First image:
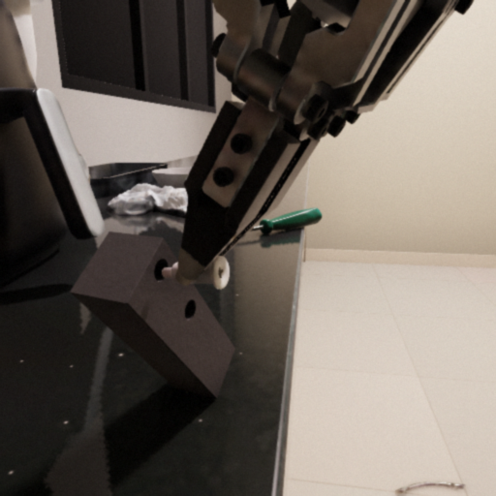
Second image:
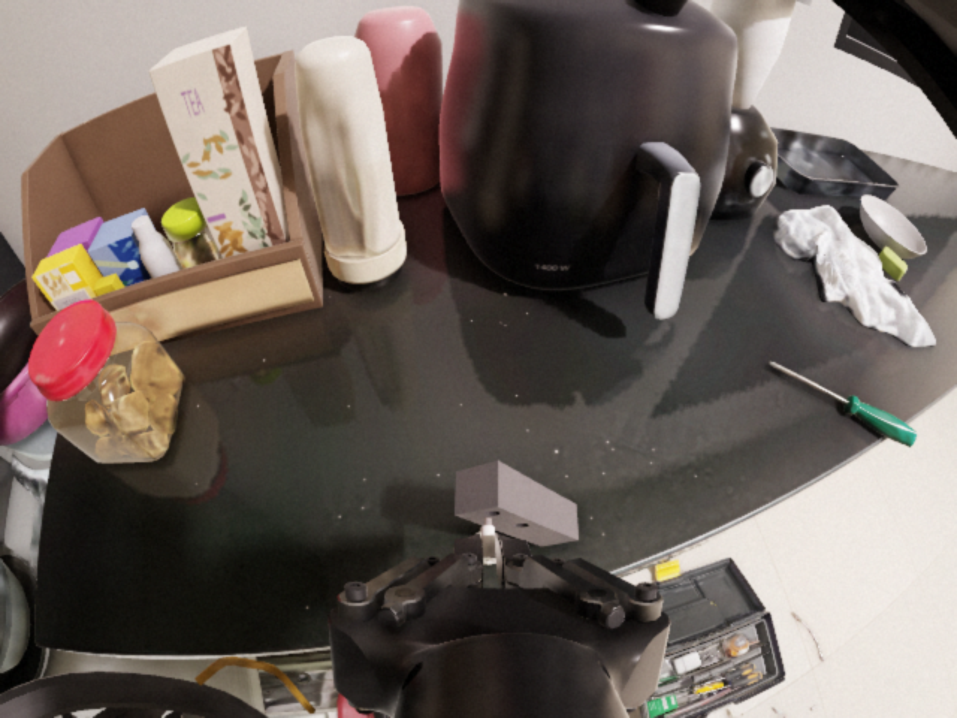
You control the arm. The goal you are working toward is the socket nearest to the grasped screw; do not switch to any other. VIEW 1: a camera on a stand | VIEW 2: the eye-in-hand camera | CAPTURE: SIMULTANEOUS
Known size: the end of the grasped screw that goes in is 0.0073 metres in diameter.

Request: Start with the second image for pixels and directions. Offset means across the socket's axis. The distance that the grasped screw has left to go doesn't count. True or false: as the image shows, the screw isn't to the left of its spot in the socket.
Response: False
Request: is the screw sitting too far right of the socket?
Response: no
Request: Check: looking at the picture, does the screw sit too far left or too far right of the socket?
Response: Too far left
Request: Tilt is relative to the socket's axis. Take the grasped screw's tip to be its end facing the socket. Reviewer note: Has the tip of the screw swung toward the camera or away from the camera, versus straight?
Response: The tip has swung 8° away from the camera.
